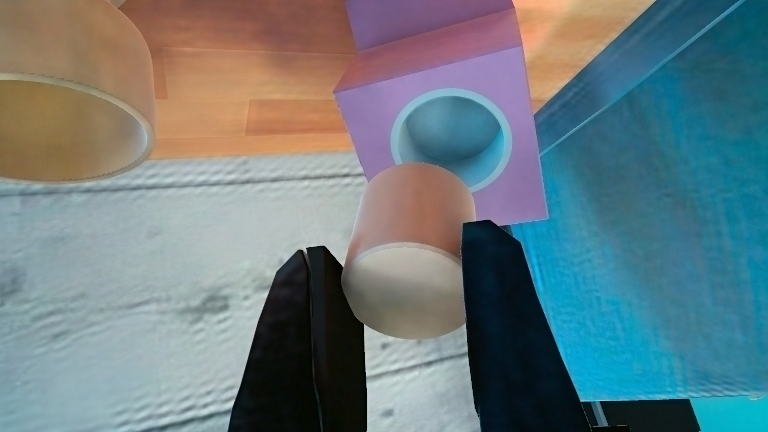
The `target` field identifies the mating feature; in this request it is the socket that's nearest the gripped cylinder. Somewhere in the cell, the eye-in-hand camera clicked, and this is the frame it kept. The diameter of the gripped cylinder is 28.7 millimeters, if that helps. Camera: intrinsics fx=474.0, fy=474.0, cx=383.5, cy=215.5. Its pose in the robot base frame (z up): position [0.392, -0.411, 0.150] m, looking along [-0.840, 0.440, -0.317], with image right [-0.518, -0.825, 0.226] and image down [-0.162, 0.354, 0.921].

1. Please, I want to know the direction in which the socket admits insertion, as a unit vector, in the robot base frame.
[-0.65, 0.00, -0.76]
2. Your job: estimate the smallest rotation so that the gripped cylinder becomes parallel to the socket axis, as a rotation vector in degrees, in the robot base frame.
[-2, 2, 2]
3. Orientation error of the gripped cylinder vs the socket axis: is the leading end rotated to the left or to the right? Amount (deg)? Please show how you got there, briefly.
Leading end at [416, 211]
20 mm back along its center line: [411, 266]
If it were straight, that would be at [407, 265]
The difference has a component of 5.0 px to the right
At about 4.61 px/mm, that's 5.0 / 4.61 = 1.1 mm
Its back end leans asin(1.1 / 20) = 3° that way, so its leading end points to the left
So: 3° left
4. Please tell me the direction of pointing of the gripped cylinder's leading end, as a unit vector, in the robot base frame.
[-0.62, 0.04, -0.79]
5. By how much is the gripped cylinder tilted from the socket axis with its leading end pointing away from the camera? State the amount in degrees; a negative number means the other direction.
0
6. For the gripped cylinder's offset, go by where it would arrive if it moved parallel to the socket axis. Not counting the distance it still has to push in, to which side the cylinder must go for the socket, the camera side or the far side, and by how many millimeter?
To the camera side, 6.4 mm.
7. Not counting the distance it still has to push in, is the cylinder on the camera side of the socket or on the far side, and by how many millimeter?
On the far side, 6.4 mm.
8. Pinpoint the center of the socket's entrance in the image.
[449, 146]
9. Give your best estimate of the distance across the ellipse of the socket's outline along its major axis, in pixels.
107
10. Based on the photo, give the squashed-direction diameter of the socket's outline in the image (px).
94
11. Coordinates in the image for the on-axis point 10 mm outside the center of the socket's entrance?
[447, 164]
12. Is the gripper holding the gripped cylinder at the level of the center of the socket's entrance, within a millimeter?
No
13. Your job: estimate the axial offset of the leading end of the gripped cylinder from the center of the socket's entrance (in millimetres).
23.9
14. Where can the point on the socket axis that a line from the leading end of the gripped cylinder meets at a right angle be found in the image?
[444, 193]
